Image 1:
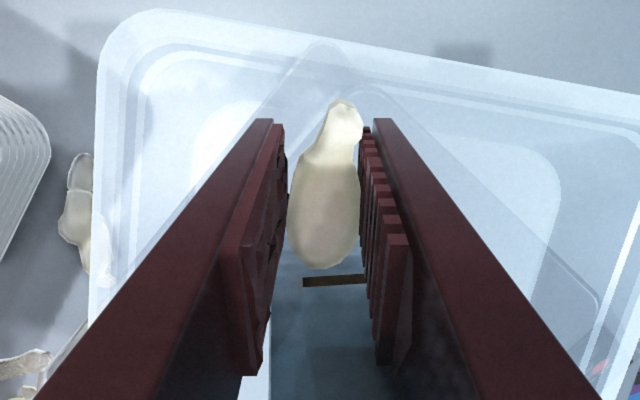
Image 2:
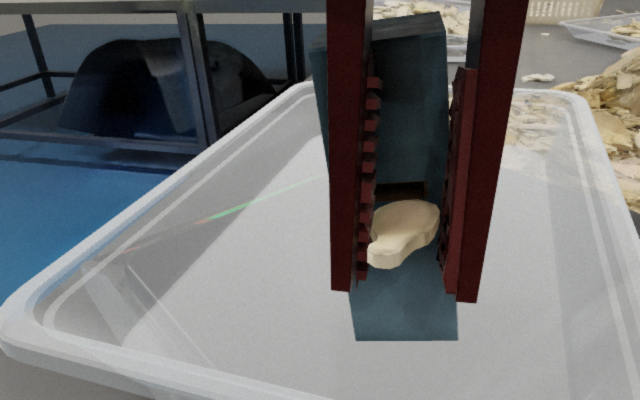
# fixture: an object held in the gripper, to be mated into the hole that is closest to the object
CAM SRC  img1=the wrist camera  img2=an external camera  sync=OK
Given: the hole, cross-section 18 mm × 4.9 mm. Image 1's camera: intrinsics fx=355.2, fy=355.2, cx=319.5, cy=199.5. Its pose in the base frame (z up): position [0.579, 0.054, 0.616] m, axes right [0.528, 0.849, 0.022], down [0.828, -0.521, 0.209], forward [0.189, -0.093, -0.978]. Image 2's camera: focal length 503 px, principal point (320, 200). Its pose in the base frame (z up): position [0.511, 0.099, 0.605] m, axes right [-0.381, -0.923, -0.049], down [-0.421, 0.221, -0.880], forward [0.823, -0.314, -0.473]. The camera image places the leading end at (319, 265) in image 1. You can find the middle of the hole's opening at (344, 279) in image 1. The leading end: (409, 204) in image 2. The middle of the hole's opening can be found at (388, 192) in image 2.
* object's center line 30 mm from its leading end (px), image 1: (338, 127)
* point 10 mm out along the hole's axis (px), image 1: (344, 234)
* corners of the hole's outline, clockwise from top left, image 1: (301, 277), (382, 272), (389, 281), (303, 287)
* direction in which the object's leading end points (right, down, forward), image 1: [-0.12, 0.92, 0.38]
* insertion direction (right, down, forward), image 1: [0.01, 0.98, 0.21]
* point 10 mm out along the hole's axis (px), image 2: (386, 211)
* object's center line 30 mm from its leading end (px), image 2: (390, 252)
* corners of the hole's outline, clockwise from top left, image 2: (352, 186), (424, 181), (425, 198), (354, 202)
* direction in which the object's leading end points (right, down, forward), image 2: [0.28, -0.30, 0.91]
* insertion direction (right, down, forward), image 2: [0.16, -0.47, 0.87]
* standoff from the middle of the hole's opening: 2.3 mm
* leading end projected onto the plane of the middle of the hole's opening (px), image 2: (409, 200)
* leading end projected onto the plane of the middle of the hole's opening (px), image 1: (319, 275)
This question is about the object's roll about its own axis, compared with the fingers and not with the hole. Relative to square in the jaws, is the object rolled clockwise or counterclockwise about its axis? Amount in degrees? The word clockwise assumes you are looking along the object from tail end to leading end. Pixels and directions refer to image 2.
counterclockwise, 10°
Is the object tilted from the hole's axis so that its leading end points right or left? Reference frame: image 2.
right
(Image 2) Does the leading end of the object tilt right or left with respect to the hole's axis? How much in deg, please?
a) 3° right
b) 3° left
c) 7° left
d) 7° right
d
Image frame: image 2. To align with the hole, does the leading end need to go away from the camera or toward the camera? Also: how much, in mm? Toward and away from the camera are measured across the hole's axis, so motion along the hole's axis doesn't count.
toward, 2.0 mm
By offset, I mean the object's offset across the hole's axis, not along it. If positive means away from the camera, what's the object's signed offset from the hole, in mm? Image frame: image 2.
+2.0 mm
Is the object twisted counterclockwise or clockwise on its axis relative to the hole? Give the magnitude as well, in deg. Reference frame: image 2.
counterclockwise, 2°
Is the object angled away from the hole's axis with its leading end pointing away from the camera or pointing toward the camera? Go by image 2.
away
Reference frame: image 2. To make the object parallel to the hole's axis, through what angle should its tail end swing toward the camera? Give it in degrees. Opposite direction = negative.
-10
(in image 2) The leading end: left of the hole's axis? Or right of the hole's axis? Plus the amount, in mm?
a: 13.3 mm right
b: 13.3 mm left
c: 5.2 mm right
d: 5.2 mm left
c
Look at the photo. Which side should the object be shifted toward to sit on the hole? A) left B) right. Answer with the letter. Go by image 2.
A
